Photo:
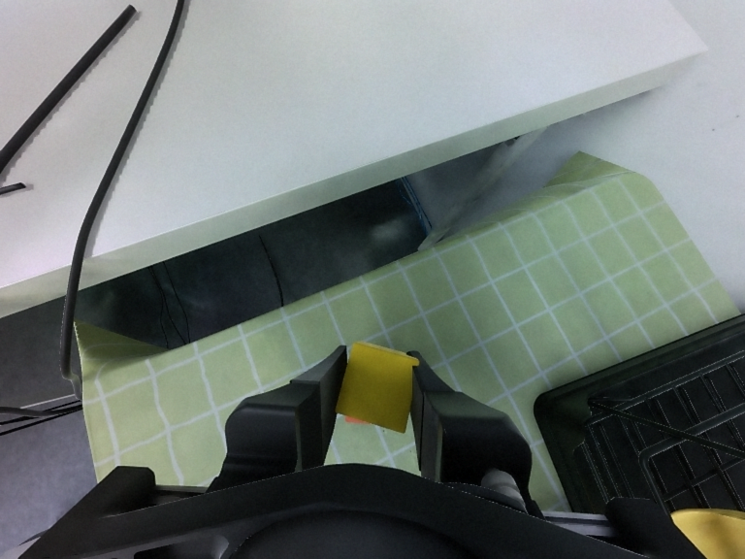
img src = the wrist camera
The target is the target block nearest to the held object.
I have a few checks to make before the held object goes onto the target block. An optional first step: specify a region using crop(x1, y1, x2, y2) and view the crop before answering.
crop(270, 260, 470, 460)
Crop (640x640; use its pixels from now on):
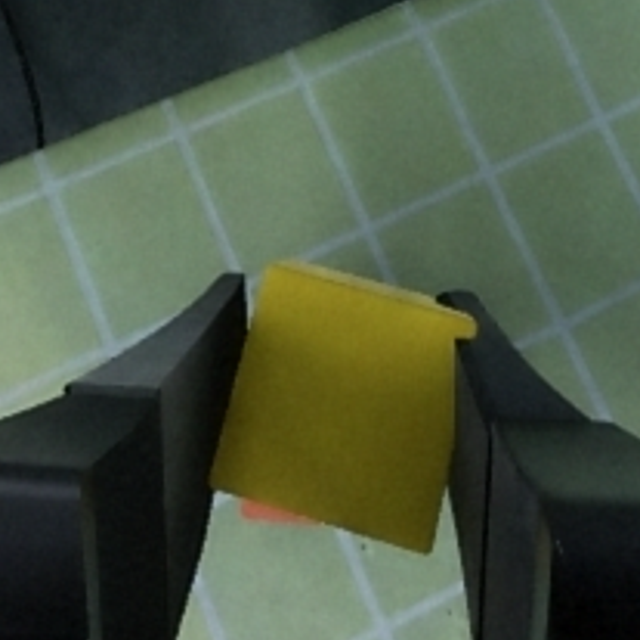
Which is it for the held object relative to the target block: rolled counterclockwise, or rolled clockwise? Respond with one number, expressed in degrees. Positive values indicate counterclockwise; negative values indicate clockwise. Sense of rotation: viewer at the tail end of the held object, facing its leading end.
-9
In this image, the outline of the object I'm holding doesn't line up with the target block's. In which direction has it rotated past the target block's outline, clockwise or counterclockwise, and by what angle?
Clockwise, 9°.
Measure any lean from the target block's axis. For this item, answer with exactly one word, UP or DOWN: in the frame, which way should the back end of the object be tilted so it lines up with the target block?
DOWN
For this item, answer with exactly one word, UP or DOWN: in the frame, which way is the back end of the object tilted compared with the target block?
UP
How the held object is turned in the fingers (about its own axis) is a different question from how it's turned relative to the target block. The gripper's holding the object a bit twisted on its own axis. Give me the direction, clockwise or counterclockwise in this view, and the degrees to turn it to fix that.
Counterclockwise, 12°
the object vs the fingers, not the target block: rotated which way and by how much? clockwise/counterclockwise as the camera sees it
clockwise, 12°
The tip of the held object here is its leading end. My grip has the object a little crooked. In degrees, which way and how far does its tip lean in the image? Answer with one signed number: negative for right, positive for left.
-7°
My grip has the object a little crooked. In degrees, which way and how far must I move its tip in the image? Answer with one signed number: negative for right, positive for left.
7°
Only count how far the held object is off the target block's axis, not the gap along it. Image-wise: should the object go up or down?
Down
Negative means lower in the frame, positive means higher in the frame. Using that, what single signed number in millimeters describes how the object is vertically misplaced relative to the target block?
+12.2 mm
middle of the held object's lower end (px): [350, 366]
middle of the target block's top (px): [338, 429]
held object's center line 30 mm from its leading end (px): [345, 397]
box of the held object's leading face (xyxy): [243, 257, 454, 483]
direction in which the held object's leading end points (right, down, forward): [0.05, 0.23, 0.97]
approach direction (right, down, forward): [-0.06, 0.20, 0.98]
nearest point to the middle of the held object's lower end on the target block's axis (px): [339, 434]
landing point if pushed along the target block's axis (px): [348, 363]
